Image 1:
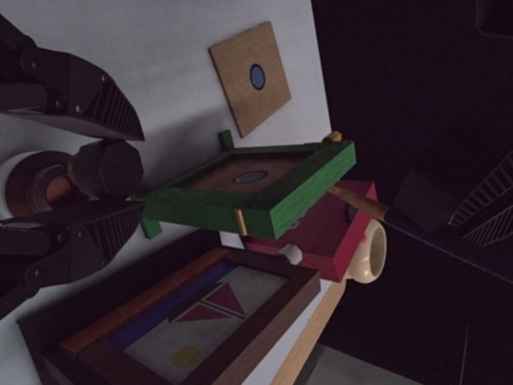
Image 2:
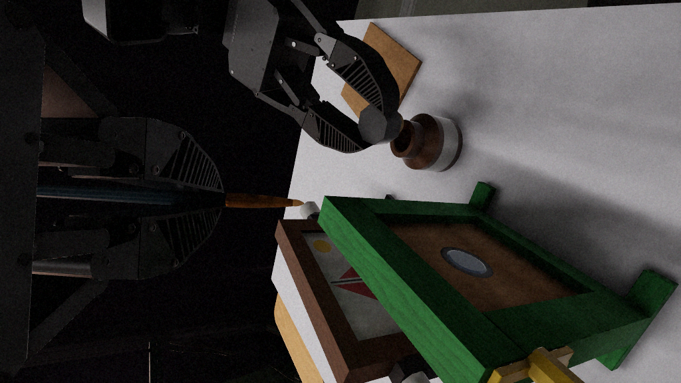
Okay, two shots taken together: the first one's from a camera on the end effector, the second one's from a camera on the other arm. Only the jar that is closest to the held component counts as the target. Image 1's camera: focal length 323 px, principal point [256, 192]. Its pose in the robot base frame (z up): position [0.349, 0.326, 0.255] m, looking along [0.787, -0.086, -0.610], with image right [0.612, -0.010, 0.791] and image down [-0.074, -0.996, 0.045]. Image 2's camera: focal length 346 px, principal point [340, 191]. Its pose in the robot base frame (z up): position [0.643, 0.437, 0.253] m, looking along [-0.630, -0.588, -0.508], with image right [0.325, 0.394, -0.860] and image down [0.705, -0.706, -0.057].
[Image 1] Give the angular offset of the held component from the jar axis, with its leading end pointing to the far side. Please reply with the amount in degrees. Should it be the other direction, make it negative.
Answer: -17

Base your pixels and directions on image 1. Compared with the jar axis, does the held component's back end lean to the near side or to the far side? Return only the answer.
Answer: Far side

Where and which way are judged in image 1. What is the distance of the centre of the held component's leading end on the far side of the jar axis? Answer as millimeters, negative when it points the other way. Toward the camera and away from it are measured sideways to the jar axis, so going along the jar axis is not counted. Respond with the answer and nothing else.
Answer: -0.7
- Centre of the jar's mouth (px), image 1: [69, 193]
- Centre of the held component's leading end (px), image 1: [82, 169]
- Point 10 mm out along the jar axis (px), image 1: [76, 194]
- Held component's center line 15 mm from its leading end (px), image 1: [103, 170]
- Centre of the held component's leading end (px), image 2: [394, 123]
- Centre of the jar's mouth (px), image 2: [401, 138]
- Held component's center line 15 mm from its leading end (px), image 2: [383, 123]
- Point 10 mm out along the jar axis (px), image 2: [392, 137]
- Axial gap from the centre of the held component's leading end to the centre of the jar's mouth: 17.1 mm
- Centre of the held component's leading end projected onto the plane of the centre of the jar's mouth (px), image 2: [410, 126]
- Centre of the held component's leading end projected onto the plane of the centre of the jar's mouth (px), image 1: [69, 169]

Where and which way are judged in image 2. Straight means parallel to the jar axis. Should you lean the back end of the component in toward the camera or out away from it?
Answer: away

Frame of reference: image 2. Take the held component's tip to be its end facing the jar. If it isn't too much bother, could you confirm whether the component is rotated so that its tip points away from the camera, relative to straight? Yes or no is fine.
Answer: Yes
